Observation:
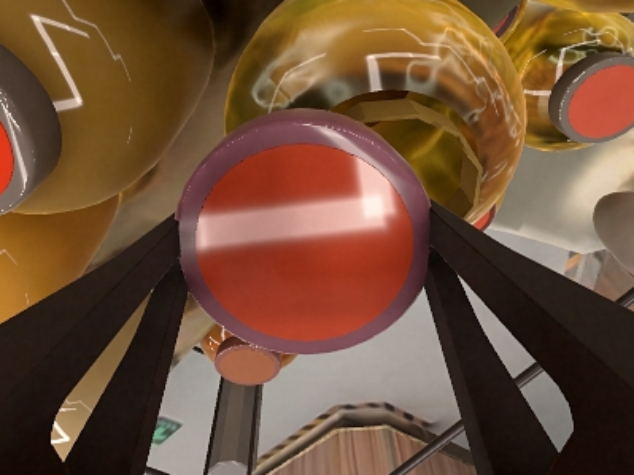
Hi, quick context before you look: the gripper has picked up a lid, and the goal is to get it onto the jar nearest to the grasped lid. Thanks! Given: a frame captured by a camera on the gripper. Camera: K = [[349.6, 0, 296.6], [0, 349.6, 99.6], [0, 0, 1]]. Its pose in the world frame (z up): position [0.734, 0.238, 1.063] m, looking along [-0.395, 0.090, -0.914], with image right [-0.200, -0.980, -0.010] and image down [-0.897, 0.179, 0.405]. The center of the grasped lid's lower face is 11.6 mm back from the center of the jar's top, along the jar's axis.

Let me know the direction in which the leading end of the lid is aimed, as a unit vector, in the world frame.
[-0.23, 0.04, -0.97]

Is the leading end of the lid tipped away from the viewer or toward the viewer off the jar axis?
Away

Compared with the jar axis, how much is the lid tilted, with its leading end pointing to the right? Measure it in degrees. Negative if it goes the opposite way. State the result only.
-2.6

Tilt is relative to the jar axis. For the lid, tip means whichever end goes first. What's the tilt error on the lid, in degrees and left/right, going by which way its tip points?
2.6° left

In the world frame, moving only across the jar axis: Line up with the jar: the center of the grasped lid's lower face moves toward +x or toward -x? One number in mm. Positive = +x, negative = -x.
-5.4

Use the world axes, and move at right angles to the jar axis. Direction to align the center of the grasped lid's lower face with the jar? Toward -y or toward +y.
-y

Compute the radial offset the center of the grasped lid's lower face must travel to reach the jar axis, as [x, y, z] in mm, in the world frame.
[-5.4, -29.5, 0.0]
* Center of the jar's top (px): (390, 194)
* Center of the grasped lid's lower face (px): (303, 219)
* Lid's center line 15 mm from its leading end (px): (304, 248)
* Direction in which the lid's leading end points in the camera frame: [0.01, -0.18, 0.98]
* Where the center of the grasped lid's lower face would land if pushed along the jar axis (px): (303, 195)
